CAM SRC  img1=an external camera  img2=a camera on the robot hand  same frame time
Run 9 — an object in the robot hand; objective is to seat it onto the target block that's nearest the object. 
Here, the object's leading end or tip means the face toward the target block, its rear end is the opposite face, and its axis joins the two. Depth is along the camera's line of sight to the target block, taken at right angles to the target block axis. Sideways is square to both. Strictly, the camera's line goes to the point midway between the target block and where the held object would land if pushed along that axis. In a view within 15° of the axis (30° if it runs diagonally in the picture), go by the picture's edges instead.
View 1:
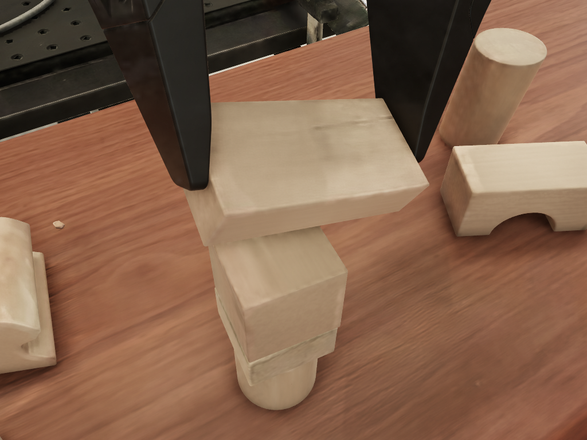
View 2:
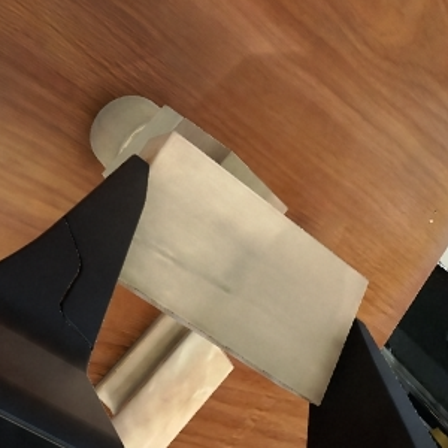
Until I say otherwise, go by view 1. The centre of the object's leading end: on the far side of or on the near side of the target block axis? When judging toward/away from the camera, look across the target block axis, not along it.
far side
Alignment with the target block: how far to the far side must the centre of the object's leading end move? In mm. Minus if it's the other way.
-10.5
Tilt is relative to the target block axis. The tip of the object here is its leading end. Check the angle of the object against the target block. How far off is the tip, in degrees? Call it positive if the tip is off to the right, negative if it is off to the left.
-24°
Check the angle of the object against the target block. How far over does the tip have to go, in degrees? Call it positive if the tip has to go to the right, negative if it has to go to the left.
+24°
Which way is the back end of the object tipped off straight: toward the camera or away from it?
The back end is tipped toward the camera.
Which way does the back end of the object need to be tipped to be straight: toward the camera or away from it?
The back end needs to be tipped away from the camera.
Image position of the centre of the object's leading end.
(291, 179)
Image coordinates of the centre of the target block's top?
(275, 247)
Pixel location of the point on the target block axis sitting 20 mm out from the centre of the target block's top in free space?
(274, 196)
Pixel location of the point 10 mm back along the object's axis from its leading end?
(308, 157)
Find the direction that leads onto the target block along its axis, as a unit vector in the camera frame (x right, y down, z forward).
[-0.01, 0.66, 0.75]
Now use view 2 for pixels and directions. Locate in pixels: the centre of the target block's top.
(226, 224)
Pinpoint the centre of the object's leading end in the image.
(217, 265)
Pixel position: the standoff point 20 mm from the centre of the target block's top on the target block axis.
(269, 264)
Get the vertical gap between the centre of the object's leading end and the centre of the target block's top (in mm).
15.5 mm
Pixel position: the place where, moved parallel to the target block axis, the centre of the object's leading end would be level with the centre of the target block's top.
(187, 232)
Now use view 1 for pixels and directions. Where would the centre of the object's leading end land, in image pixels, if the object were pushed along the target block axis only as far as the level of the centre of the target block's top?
(290, 218)
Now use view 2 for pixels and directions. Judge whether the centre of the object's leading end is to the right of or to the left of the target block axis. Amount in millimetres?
left, 8.4 mm
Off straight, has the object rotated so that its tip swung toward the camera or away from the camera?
Away from the camera
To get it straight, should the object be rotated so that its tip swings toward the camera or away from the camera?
Toward the camera
